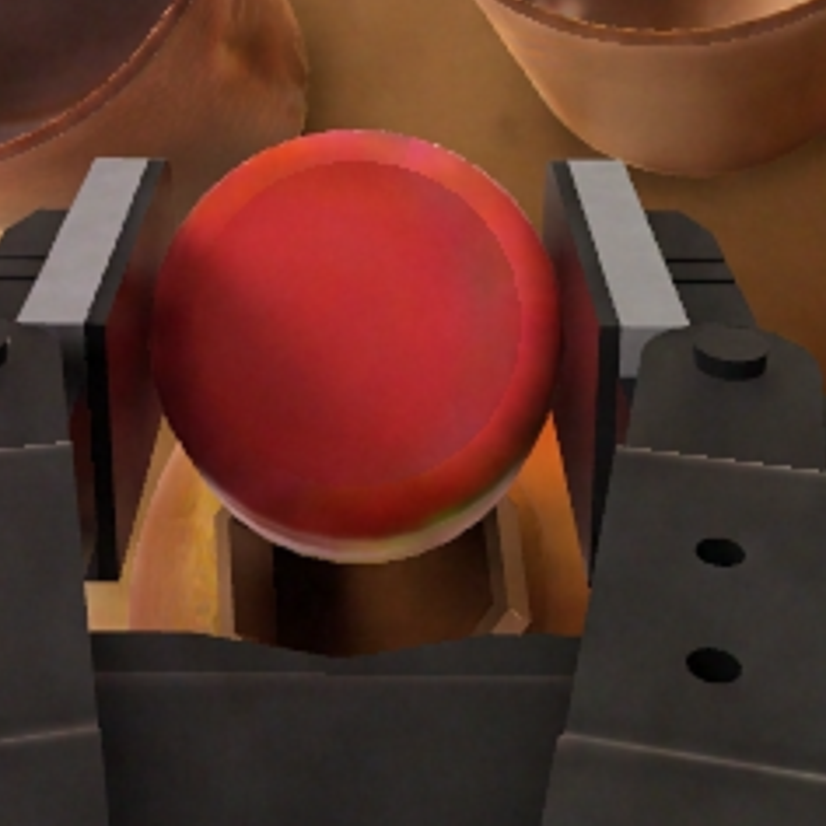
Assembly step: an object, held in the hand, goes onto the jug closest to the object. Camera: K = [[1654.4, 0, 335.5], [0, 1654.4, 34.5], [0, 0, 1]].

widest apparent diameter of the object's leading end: 372 px
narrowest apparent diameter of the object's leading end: 368 px
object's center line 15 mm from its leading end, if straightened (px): (320, 334)
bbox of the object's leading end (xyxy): [173, 193, 543, 564]
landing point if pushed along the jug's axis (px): (375, 385)
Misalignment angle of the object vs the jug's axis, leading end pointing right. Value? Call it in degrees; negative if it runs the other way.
-13
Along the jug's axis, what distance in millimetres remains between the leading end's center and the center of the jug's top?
Hard to tell when looking along the axis: probably 4 to 22 mm. A look from the side would help.
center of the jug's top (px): (357, 561)
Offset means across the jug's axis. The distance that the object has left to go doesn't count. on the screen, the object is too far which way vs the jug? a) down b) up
b
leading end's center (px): (358, 370)
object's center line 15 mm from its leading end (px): (357, 335)
